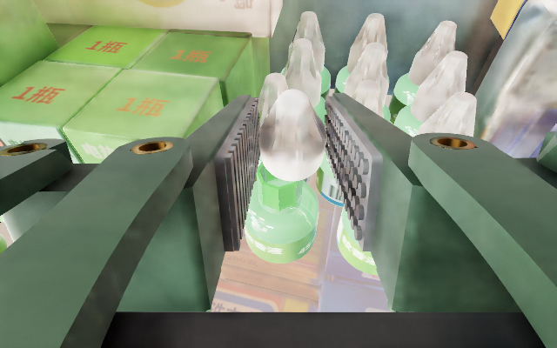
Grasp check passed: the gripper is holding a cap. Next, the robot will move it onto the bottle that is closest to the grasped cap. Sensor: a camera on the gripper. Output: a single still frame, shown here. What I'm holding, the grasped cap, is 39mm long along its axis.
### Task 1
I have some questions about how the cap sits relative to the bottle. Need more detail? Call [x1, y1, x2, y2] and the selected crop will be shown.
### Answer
[160, 0, 380, 220]
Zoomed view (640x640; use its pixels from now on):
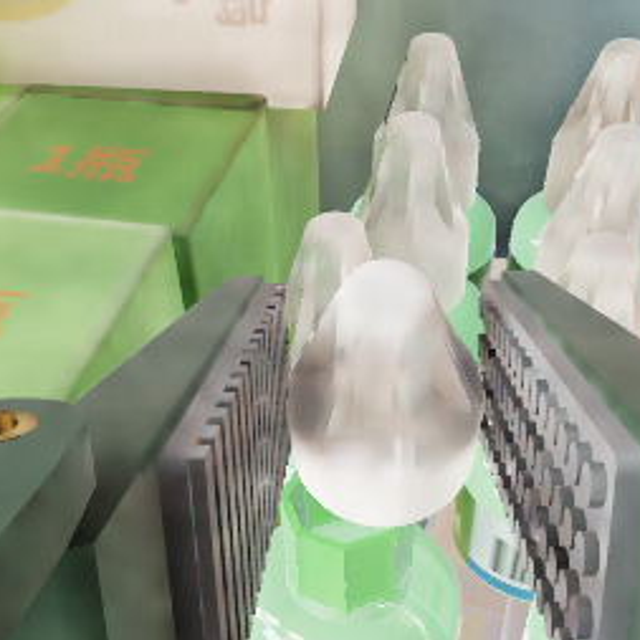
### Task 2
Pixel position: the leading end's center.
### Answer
(383, 440)
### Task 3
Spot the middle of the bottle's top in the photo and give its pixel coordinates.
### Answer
(347, 497)
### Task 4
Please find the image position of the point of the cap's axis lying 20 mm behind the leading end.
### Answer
(384, 377)
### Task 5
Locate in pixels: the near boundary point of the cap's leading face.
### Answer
(384, 527)
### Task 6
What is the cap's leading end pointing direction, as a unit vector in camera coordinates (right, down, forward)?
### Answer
[0.04, 0.33, 0.94]
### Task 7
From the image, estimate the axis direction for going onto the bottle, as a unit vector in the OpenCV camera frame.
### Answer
[0.01, 0.67, 0.74]
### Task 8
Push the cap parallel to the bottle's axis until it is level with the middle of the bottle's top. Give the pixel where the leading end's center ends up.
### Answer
(382, 495)
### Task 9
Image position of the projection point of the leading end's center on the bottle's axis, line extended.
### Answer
(346, 443)
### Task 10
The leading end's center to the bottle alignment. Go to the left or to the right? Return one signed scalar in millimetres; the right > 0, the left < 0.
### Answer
-5.4
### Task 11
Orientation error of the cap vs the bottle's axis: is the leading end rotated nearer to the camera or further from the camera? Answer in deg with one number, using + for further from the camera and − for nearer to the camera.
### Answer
23
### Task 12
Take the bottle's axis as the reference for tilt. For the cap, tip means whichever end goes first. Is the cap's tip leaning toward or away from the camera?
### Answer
It's leaning away from the camera.
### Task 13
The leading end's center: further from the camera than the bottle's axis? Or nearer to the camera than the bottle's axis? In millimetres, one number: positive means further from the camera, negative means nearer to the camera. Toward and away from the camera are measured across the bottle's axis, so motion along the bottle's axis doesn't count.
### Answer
0.6
